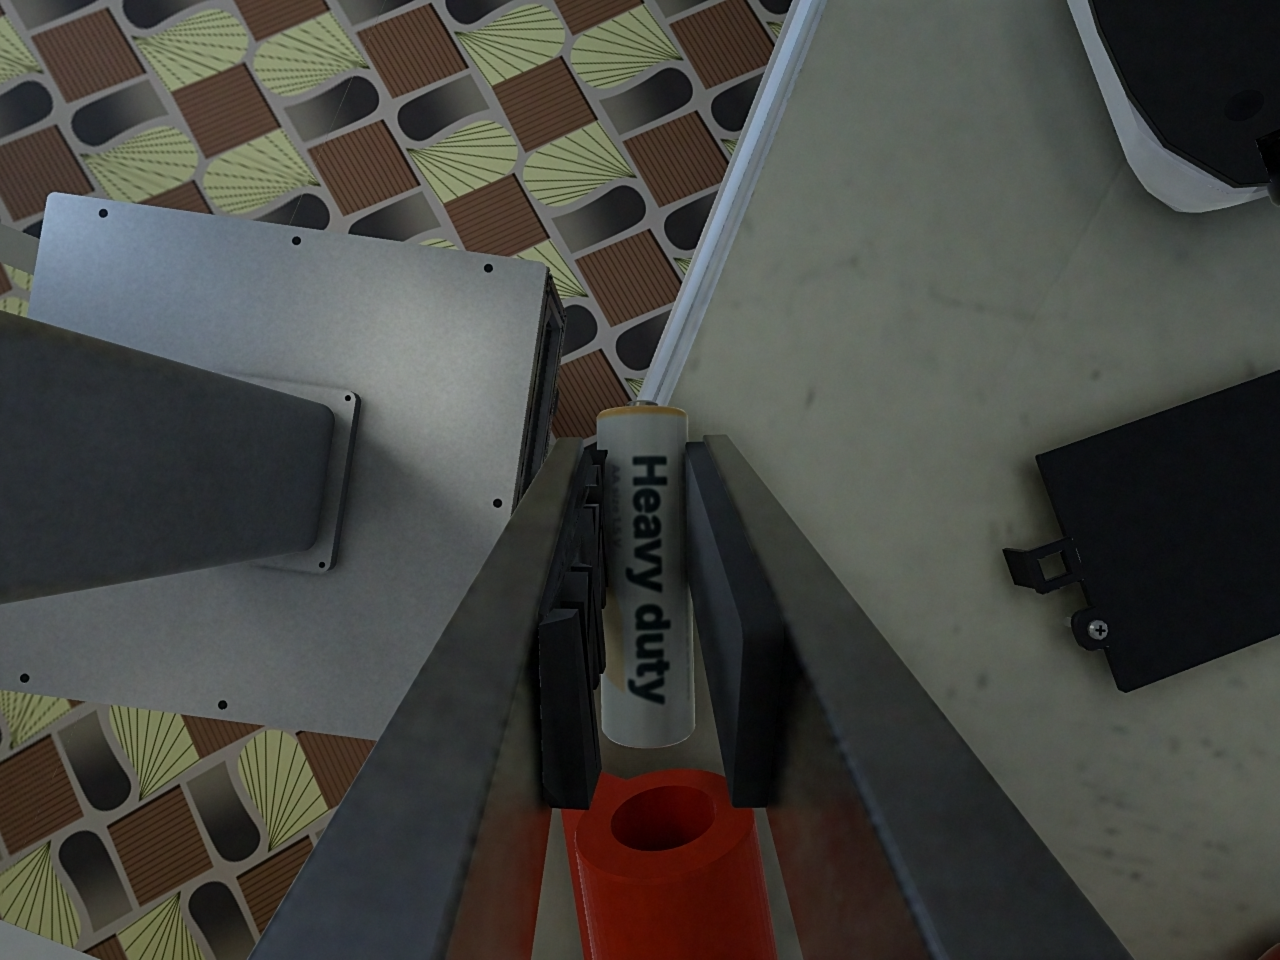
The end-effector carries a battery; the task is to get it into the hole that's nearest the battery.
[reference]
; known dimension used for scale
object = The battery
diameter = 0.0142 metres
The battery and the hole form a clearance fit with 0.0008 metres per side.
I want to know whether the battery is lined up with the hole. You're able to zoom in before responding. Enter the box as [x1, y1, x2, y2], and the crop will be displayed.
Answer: [320, 400, 860, 940]
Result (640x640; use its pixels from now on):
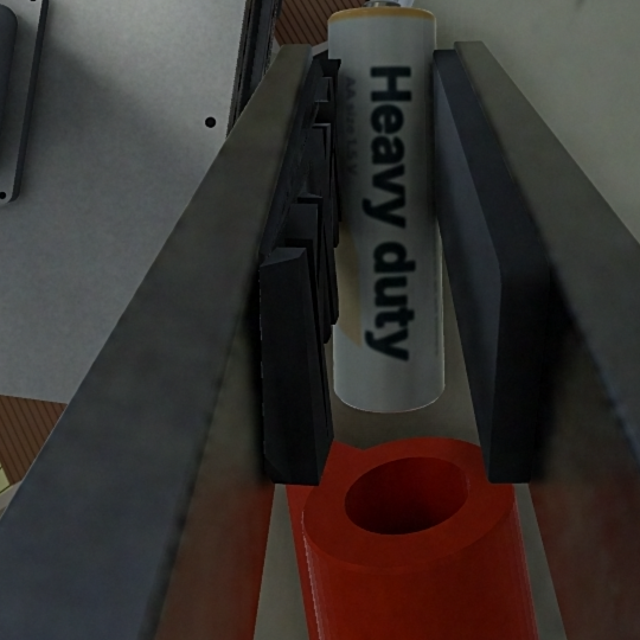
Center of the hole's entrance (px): (406, 492)
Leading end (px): (389, 392)
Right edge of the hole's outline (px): (468, 480)
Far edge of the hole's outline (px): (401, 458)
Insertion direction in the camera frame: [0.16, 0.99, -0.02]
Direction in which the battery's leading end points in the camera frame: [0.02, 1.00, -0.05]
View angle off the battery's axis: 68°
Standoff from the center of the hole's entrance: 11.3 mm
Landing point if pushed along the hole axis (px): (403, 480)
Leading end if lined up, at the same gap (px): (392, 401)
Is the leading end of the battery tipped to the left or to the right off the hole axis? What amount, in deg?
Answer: 8° left
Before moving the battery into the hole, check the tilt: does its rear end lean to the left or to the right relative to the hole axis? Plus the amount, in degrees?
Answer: 8° right
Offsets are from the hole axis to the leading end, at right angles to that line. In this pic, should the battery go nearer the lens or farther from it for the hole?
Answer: Nearer
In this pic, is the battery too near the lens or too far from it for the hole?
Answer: Too far
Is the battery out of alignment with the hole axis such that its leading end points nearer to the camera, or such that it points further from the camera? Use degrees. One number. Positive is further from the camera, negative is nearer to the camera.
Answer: -1
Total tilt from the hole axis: 8°
